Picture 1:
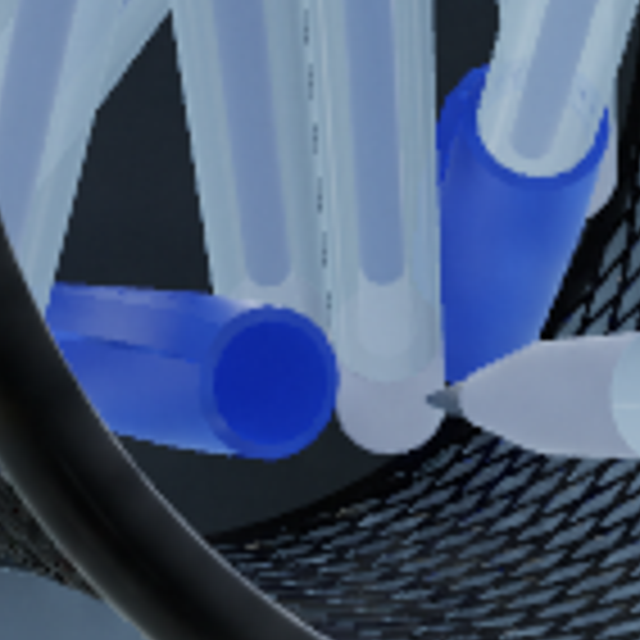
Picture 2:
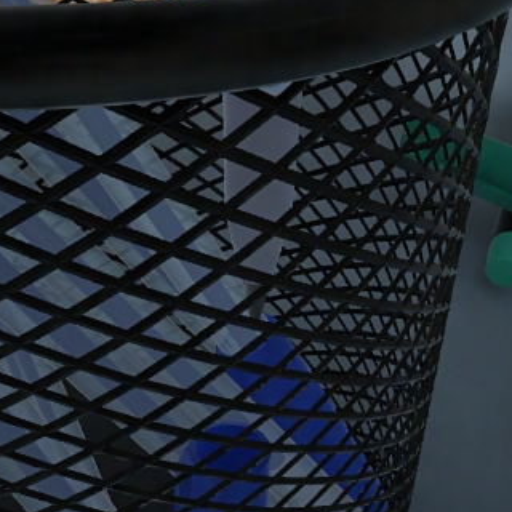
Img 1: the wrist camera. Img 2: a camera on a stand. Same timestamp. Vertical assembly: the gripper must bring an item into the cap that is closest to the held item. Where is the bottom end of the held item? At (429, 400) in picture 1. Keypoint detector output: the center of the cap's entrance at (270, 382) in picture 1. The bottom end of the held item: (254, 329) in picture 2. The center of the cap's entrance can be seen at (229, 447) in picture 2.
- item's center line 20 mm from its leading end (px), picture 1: (618, 395)
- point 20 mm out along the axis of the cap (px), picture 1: (419, 405)
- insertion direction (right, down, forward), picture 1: [-0.55, -0.03, 0.84]
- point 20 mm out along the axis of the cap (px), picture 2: (233, 301)
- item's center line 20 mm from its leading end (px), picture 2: (261, 138)
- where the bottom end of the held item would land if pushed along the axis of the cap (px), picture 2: (249, 434)
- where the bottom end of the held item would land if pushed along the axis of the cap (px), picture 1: (318, 383)

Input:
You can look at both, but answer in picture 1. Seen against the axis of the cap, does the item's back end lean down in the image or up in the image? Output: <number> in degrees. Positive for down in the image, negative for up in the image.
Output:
-5

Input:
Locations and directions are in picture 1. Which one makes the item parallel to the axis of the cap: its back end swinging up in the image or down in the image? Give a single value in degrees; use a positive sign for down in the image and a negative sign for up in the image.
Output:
5

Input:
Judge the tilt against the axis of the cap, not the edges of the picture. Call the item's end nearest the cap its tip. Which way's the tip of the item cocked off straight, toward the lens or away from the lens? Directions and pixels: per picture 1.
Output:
Toward

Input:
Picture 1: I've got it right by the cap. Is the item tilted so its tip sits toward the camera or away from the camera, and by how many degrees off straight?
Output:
Tip toward the camera, 3°

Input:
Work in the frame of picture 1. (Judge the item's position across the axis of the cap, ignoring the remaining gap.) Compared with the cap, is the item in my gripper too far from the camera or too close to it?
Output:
It's too far from the camera.
